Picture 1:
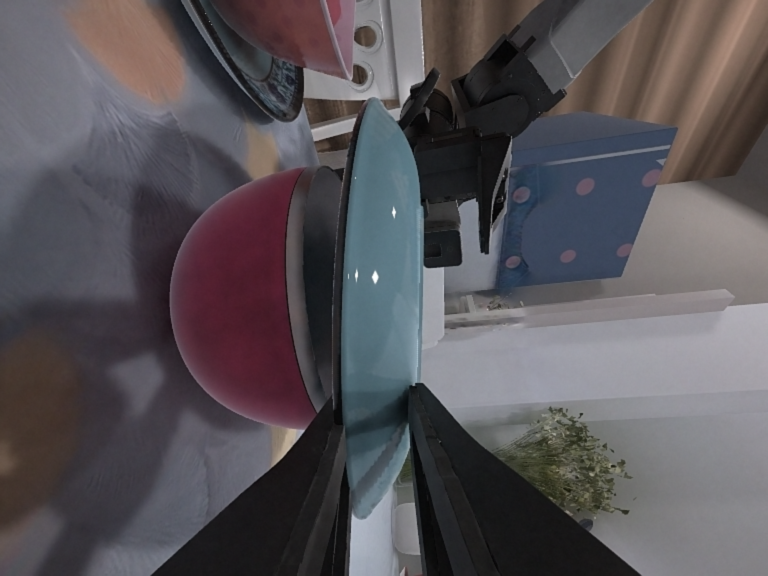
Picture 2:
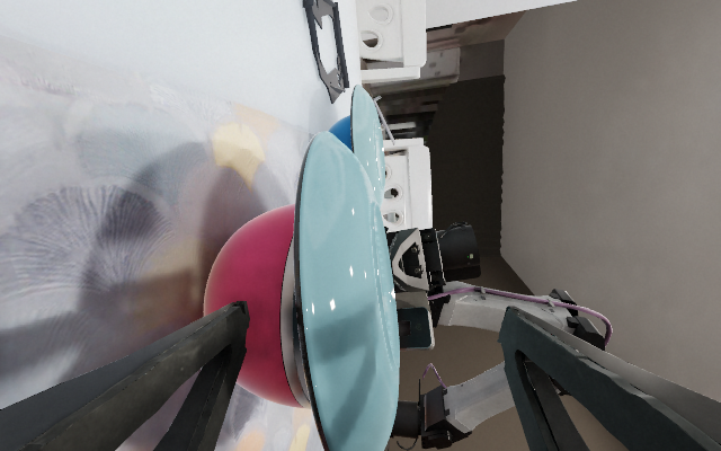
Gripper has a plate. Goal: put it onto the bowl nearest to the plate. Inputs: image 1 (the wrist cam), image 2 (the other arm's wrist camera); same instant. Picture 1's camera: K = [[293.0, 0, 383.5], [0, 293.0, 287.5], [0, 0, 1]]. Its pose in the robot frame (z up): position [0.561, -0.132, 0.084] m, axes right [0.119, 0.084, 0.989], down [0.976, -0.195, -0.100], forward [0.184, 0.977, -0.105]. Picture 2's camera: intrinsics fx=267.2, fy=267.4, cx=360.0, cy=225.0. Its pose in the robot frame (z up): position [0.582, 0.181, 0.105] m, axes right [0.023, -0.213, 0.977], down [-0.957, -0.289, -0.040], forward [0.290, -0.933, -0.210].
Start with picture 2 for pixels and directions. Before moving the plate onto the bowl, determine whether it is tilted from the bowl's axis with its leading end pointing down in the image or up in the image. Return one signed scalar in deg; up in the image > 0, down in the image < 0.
-7
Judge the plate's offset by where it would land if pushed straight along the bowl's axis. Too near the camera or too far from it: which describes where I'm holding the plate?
Too near the camera.
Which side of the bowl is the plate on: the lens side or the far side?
the lens side
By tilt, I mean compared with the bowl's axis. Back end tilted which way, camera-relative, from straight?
Away from the camera.
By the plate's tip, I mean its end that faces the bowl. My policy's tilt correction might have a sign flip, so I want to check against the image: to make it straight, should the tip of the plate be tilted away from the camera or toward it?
The tip should be tilted away from the camera.
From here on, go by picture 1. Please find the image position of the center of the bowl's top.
(349, 294)
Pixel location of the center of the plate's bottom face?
(379, 301)
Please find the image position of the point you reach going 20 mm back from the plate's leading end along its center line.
(418, 302)
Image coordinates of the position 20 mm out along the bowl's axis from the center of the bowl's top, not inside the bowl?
(389, 290)
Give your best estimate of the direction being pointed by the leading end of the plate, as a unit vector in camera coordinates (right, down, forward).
[-0.99, -0.02, 0.11]
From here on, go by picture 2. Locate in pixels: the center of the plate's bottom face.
(354, 283)
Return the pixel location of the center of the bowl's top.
(335, 295)
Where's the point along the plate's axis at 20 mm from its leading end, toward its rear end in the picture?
(386, 280)
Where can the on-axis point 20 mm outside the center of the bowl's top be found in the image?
(365, 295)
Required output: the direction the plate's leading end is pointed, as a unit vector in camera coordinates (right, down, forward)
[-0.98, 0.15, 0.15]
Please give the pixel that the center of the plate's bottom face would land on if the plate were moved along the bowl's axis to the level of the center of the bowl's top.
(332, 283)
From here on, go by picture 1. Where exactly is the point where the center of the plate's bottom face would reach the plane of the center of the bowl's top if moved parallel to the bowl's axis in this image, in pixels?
(354, 304)
